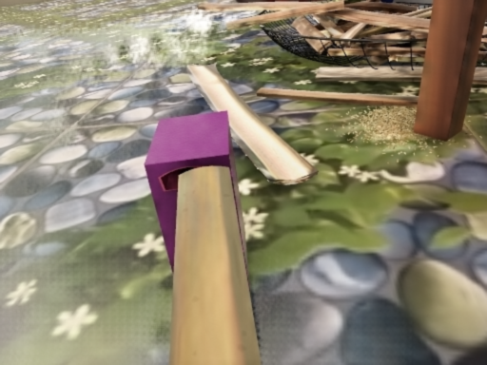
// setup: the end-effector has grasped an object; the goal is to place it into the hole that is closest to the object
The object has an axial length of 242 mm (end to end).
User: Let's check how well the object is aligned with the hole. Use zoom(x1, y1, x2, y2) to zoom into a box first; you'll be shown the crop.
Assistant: zoom(140, 130, 310, 300)
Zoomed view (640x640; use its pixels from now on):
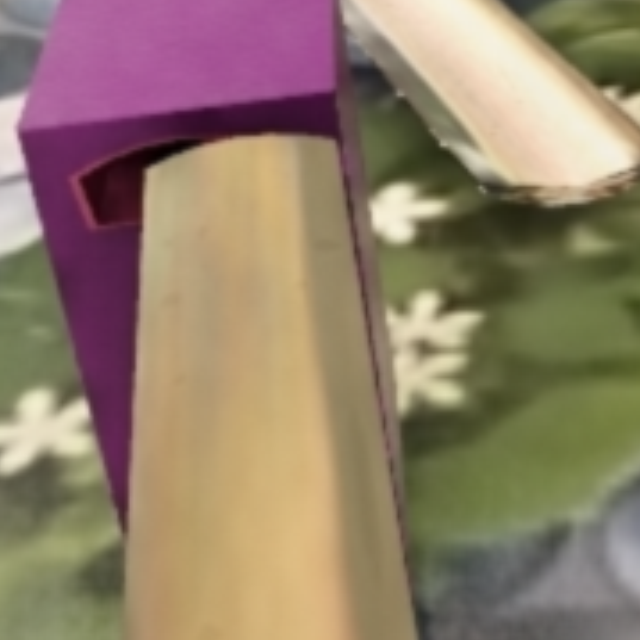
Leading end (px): (242, 162)
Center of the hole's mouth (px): (186, 177)
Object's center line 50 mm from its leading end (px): (257, 430)
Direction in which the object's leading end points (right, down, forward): [-0.10, -0.49, 0.86]
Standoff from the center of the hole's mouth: 5 mm
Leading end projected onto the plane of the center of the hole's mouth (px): (244, 141)

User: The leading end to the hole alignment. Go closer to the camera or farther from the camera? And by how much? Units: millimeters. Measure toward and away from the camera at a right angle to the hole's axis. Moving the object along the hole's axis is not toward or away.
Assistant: Farther, 5 mm

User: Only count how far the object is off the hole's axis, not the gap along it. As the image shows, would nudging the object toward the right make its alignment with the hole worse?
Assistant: Yes

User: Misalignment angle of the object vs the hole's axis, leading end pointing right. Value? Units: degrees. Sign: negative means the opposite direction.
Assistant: -3
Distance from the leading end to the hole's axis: 8 mm
